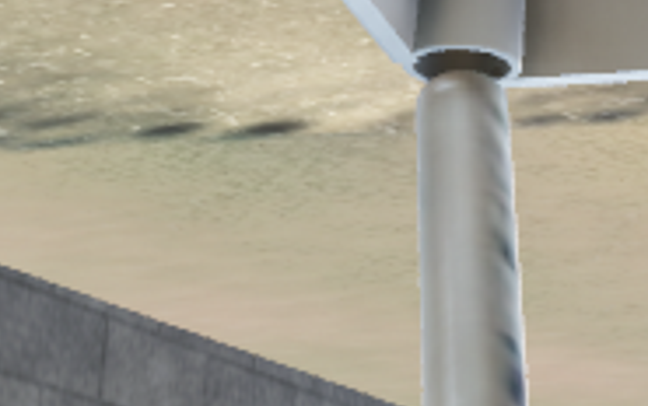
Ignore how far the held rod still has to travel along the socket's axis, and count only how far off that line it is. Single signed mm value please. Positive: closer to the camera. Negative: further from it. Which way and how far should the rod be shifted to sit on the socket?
6.7

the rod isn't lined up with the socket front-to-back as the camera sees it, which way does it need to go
forward, toward the camera

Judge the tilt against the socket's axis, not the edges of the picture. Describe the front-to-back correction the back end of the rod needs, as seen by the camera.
Leaning away from the camera

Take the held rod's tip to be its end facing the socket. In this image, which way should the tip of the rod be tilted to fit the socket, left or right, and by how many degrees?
Right, 4 degrees
